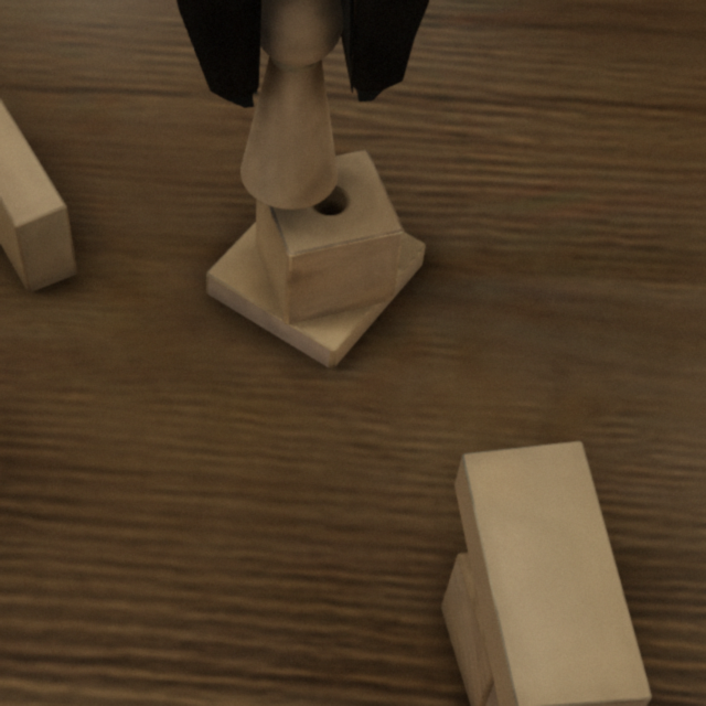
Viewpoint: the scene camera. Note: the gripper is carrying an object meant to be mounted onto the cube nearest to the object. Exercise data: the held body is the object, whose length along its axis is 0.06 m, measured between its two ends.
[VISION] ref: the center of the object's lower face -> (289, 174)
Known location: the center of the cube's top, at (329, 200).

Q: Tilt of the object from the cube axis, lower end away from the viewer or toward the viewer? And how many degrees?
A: Toward, 1°
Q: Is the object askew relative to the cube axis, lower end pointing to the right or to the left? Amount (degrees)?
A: Left, 1°
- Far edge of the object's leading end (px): (291, 139)
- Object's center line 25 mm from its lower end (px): (293, 101)
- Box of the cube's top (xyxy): [255, 147, 405, 256]
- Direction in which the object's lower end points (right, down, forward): [-0.08, 0.58, 0.81]
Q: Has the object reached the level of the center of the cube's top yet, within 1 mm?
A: No
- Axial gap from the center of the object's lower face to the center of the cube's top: 8.4 mm
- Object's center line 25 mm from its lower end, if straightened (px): (292, 103)
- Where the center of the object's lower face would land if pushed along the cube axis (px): (288, 196)
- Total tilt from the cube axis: 1°
